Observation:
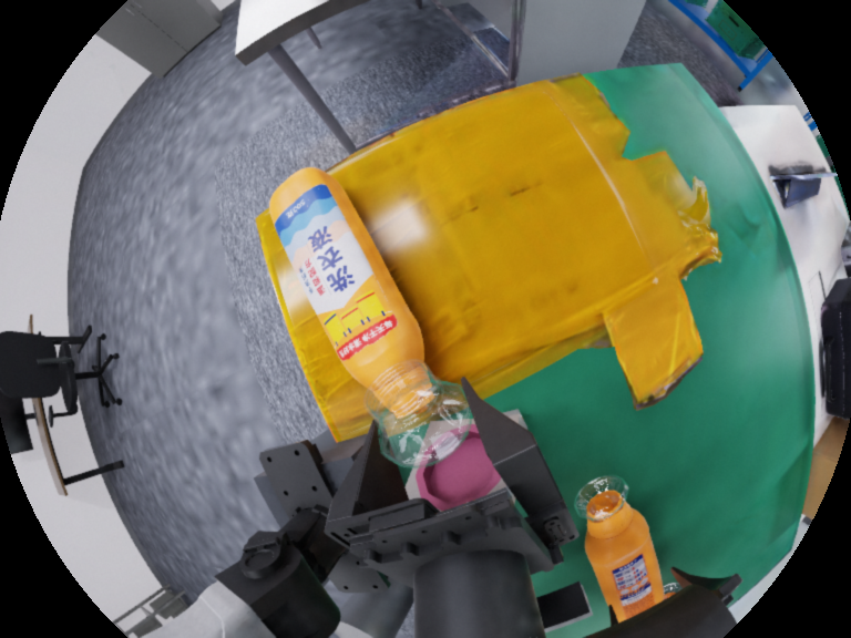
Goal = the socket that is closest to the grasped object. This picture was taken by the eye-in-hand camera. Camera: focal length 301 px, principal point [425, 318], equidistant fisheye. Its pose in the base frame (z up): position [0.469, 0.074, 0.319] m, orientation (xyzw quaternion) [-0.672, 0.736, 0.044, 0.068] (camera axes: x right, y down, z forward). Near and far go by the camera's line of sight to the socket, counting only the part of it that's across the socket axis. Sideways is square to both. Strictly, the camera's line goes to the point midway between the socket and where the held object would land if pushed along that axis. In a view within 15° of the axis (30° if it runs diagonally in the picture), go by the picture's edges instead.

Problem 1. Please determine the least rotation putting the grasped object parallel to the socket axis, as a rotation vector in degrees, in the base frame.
[-1, -2, 3]
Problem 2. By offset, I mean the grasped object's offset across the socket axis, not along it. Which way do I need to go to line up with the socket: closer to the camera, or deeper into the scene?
Deeper into the scene.
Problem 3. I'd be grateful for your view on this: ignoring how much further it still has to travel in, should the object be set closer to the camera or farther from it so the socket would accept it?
farther
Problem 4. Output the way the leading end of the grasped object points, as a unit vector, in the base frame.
[-0.80, -0.33, -0.50]
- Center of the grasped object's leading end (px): [429, 428]
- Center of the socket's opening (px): [458, 465]
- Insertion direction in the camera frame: [0.52, 0.74, 0.42]
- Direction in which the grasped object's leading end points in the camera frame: [0.47, 0.78, 0.41]
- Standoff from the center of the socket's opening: 65.1 mm
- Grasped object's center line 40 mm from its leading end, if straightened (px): [393, 390]
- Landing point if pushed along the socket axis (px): [472, 471]
